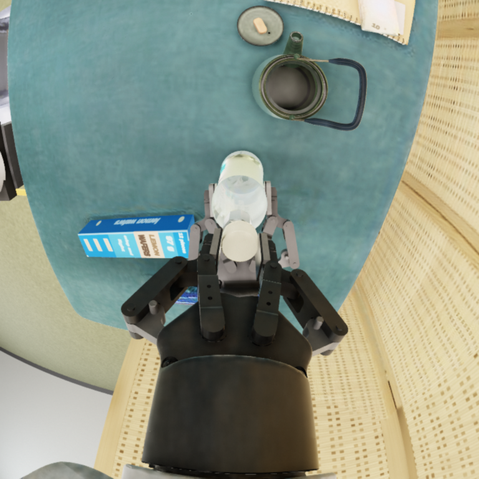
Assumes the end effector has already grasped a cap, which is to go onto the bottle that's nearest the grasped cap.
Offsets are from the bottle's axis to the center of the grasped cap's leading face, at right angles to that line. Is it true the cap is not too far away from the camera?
No
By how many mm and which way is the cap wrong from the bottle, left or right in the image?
2.5 mm right
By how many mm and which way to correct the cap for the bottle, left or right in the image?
2.5 mm left
